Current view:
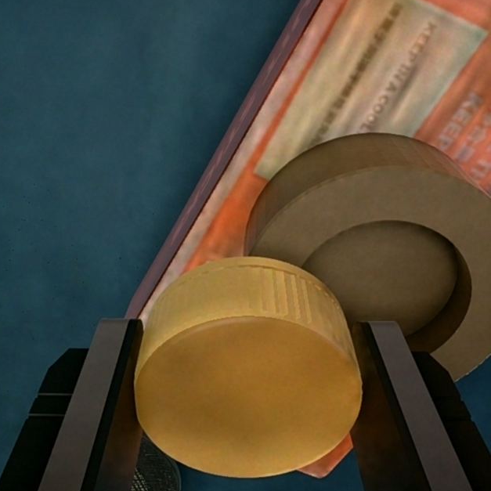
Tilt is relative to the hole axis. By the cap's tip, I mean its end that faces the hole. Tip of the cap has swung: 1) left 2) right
1

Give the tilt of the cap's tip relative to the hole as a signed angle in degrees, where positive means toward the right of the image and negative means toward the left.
-2.1°

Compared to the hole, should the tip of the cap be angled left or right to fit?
Right.

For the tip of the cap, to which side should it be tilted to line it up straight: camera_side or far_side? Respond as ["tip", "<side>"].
["tip", "far_side"]

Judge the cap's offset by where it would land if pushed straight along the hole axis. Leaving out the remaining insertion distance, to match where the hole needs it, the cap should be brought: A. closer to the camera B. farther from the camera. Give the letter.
B

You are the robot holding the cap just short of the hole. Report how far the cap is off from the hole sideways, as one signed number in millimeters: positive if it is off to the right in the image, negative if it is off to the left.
-29.6 mm
